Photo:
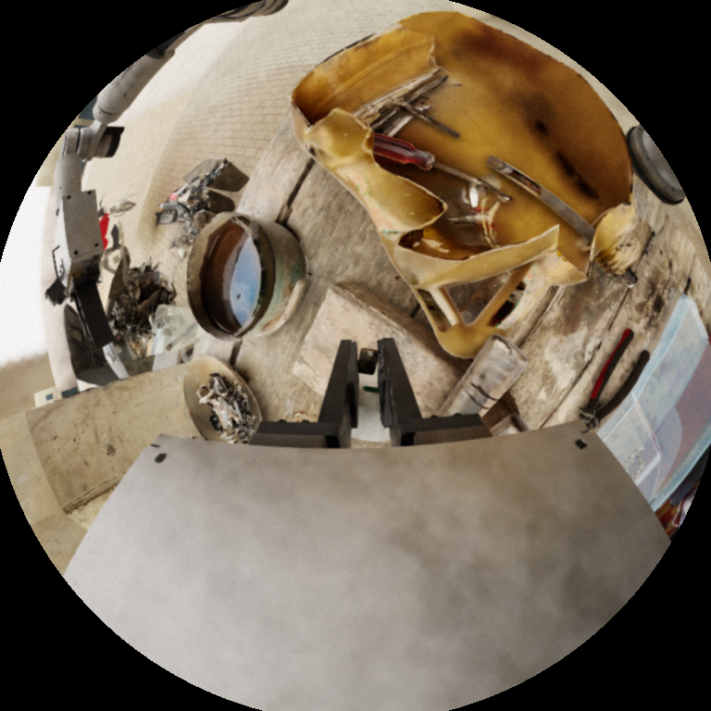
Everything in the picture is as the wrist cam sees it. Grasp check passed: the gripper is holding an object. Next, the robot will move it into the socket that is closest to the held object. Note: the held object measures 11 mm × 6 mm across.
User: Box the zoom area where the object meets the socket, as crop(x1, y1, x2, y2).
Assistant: crop(310, 330, 410, 430)
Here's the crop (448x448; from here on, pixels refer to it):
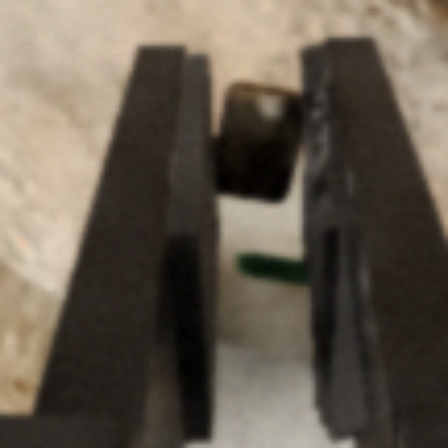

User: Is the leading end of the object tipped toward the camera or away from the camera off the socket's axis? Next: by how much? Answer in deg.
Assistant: Away, 11 degrees

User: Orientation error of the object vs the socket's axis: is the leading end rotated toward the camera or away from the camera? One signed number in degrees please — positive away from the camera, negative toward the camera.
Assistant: 11

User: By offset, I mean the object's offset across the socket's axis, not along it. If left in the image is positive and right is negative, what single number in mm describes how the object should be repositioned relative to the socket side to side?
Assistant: -7 mm

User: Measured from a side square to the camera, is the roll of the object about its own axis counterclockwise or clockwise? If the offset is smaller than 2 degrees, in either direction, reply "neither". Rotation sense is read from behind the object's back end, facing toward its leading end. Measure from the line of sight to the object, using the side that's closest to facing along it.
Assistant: Counterclockwise

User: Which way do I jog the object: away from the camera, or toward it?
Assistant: away

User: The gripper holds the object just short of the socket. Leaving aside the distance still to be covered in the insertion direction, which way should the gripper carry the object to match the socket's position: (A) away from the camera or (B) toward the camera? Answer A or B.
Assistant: A

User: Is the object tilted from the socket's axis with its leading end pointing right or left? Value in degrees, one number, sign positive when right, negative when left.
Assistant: -2
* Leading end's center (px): (247, 193)
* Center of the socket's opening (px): (285, 269)
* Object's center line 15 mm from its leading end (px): (268, 97)
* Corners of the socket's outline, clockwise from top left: (240, 251), (326, 265), (330, 288), (241, 274)
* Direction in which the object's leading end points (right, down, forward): [-0.16, 0.87, 0.47]

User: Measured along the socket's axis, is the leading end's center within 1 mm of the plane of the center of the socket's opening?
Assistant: No
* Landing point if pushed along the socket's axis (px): (233, 266)
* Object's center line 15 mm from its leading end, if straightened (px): (267, 89)
